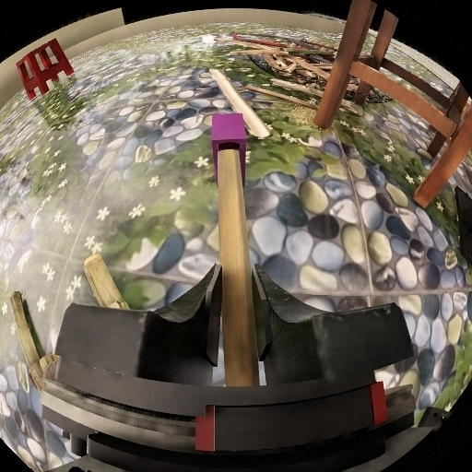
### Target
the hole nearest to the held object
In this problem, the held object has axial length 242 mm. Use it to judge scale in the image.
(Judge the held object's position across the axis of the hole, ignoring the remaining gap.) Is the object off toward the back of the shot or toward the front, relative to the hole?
Toward the front

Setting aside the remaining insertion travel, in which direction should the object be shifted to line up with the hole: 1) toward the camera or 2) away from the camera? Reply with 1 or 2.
2

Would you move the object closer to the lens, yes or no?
No
